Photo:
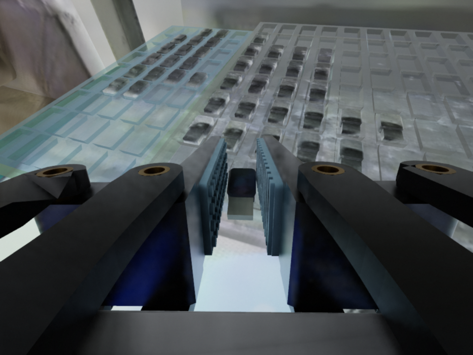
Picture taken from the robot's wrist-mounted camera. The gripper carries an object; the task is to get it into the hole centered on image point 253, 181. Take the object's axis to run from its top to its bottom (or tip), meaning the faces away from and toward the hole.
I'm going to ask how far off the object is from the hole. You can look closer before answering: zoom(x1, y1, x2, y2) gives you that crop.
zoom(180, 140, 380, 340)
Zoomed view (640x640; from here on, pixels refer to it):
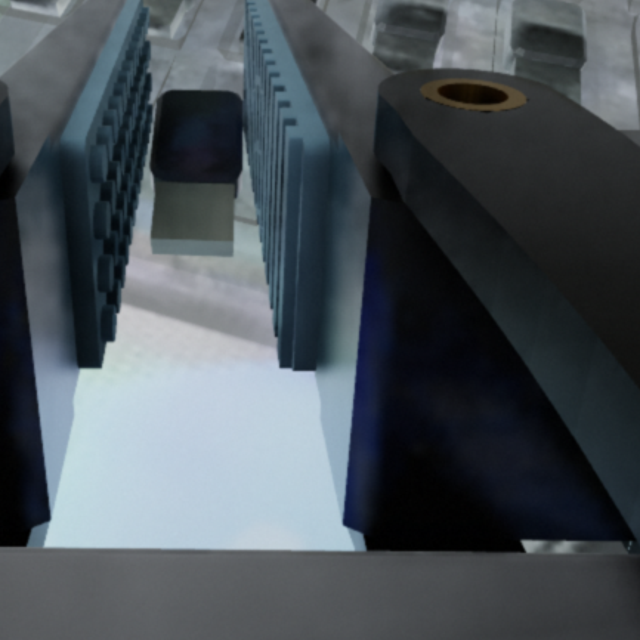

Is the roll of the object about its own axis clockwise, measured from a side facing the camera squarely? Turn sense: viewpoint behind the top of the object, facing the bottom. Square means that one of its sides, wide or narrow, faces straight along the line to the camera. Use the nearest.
Yes

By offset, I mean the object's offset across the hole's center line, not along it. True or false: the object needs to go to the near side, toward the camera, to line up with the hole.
False

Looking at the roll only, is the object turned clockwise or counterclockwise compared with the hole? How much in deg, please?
Counterclockwise, 14.9 degrees
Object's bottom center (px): (197, 181)
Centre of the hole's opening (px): (234, 133)
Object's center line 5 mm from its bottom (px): (196, 162)
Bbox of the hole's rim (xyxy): [155, 61, 305, 221]
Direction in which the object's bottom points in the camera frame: [0.04, 0.65, 0.76]
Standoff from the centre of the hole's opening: 9.9 mm
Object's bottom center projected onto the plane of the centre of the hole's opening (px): (198, 214)
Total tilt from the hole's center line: 0.8 degrees
